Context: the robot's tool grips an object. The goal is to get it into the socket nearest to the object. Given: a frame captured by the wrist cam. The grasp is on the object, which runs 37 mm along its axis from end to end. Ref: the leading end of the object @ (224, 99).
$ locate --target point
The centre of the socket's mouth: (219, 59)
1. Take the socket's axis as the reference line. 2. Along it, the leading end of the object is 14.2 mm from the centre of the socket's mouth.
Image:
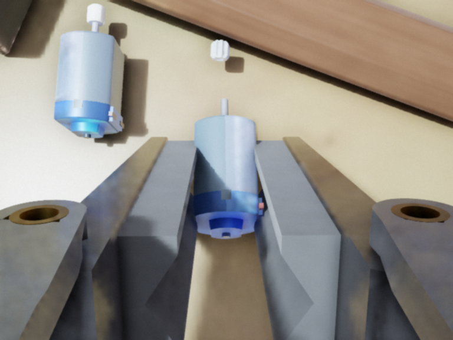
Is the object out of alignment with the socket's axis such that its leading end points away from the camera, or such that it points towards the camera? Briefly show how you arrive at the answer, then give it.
If it were straight, the object would be seen about 73° from end-on
It's seen about 58° from end-on
Its rear end leans 73 - 58 = 15° towards the camera, so its leading end points away from the camera
=> Away
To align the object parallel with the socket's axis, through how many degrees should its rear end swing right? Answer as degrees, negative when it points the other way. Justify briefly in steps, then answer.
Leading end at (224, 99)
30 mm back along its center line: (225, 209)
If it were straight, that would be at (218, 215)
The difference has a component of 6.9 px right
At about 4.12 px/mm, that's 6.9 / 4.12 = 1.7 mm
Its rear end leans asin(1.7 / 30) = 3° that way, so its leading end points left
=> -3
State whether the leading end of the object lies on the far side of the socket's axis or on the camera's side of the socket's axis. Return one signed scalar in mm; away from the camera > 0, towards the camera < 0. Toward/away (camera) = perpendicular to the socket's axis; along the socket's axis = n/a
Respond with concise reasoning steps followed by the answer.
Leading end at (224, 99), socket at (219, 59)
Gap along the axis ≈ 14.2 mm
Pushed straight in, it lands at (227, 47)
Its miss has a component of 12.2 px towards the camera
Scale that way ≈ 1.4 px/mm
Offset = 12.2 / 1.4 = 8.7 mm
=> -8.7
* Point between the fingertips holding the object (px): (225, 180)
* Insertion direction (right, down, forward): [0.05, -0.99, 0.15]
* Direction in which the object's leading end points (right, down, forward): [-0.01, -0.92, 0.40]
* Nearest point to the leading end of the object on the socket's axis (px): (216, 108)
